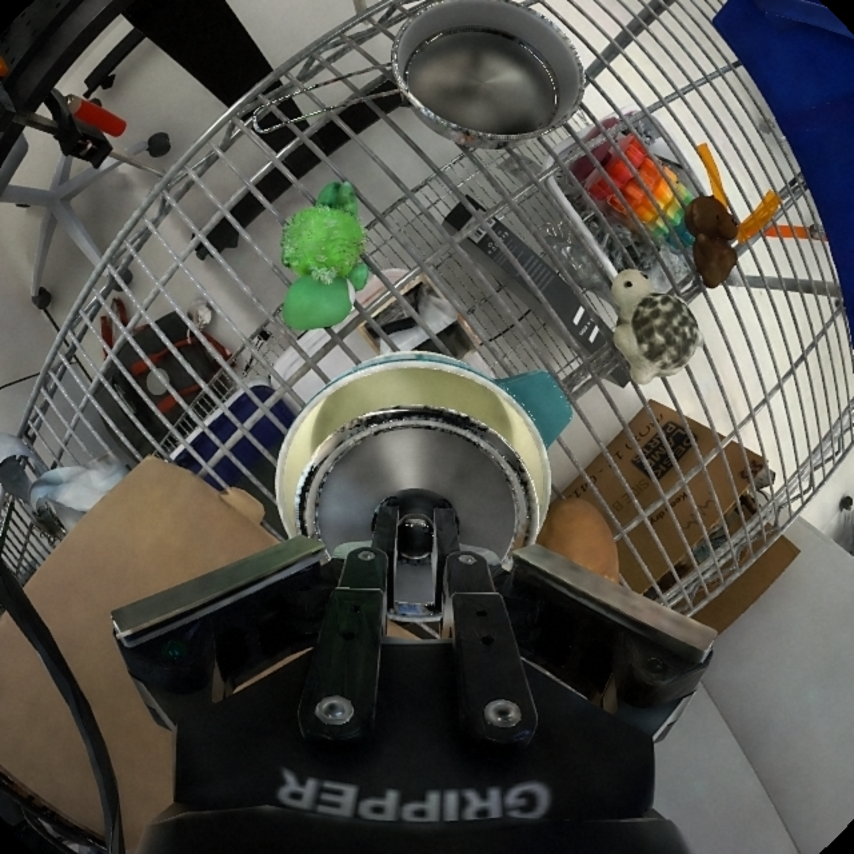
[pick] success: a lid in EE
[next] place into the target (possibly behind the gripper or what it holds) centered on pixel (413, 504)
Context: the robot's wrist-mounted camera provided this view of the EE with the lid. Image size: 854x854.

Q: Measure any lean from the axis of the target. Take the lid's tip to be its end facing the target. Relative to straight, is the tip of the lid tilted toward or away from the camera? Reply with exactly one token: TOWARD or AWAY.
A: AWAY

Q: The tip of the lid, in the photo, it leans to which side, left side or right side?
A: right
